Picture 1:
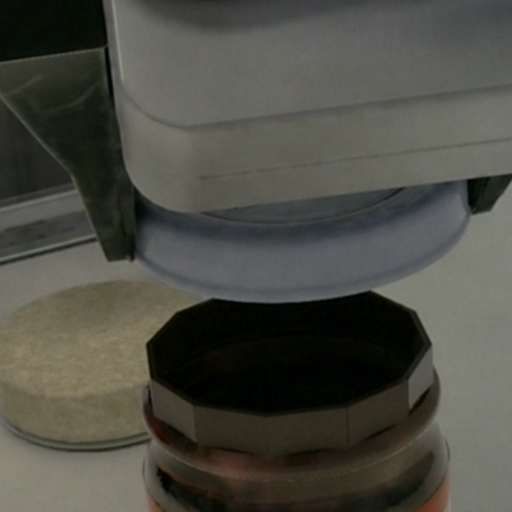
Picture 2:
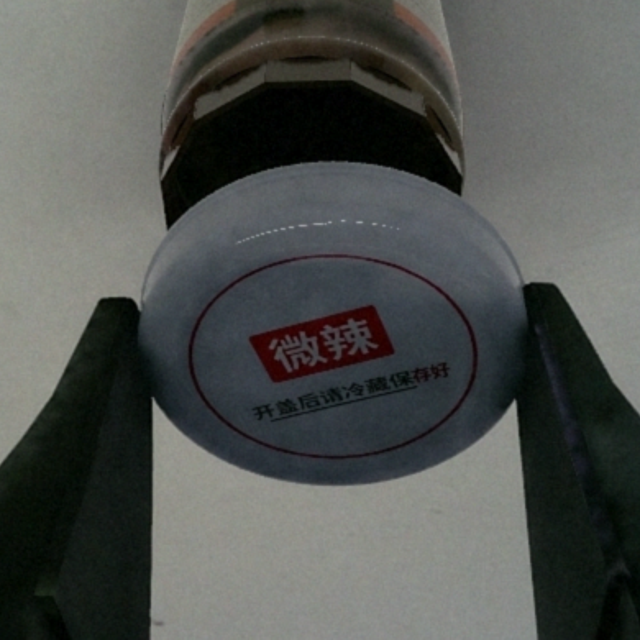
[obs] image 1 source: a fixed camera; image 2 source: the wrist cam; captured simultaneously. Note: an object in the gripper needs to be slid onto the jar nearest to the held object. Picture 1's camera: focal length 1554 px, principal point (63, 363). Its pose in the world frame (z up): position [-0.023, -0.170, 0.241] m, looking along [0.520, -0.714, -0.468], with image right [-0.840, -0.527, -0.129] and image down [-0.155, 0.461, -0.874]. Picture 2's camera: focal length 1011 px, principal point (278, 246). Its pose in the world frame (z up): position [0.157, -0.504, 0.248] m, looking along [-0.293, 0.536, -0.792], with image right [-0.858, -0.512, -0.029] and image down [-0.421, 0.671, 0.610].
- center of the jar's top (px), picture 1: (285, 343)
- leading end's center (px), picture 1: (296, 223)
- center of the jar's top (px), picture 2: (311, 212)
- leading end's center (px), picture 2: (331, 317)
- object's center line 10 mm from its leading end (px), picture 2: (331, 361)
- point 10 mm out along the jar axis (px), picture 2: (311, 246)
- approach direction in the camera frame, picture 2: [0.03, -0.61, 0.79]
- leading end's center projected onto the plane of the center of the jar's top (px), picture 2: (330, 223)
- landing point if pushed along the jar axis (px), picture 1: (304, 347)
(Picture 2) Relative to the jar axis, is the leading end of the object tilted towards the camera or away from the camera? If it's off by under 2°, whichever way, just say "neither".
neither
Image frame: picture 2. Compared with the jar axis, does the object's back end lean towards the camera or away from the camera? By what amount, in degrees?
away, 1°
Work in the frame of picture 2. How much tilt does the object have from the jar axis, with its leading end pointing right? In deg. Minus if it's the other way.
1
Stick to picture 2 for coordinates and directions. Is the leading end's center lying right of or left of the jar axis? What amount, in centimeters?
right, 0.35 cm
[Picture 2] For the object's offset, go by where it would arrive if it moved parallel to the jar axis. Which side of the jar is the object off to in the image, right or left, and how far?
Right, 3.5 mm
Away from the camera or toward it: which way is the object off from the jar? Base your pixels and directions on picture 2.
away
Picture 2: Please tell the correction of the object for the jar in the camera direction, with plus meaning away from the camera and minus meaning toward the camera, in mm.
-2.5 mm
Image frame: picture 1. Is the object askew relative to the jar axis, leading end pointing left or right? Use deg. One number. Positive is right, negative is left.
1
